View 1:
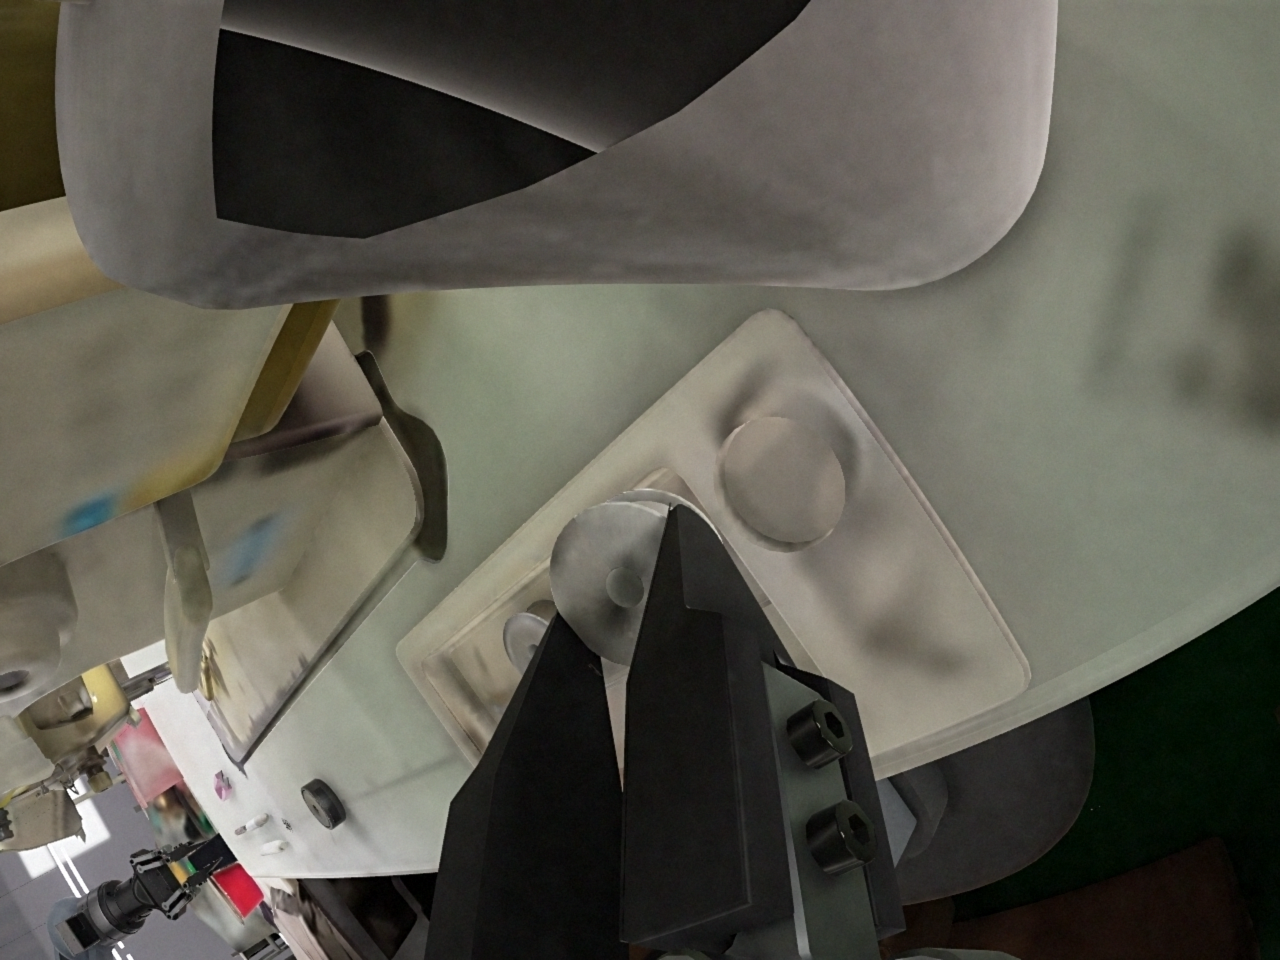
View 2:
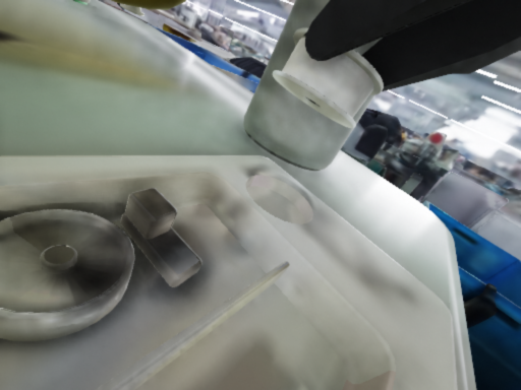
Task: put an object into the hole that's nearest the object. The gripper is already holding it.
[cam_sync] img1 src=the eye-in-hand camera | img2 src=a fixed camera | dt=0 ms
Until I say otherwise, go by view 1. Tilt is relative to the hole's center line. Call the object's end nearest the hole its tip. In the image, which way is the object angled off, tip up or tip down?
Tip down
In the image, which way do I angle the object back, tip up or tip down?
Tip up
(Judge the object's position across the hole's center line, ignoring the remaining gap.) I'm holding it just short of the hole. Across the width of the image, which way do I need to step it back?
To the right.
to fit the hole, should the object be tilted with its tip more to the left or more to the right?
right
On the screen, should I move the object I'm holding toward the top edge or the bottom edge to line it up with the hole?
top
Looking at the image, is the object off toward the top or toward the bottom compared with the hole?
It's off toward the bottom of the image.
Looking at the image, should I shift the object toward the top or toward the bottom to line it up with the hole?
Shift it toward the top of the image.
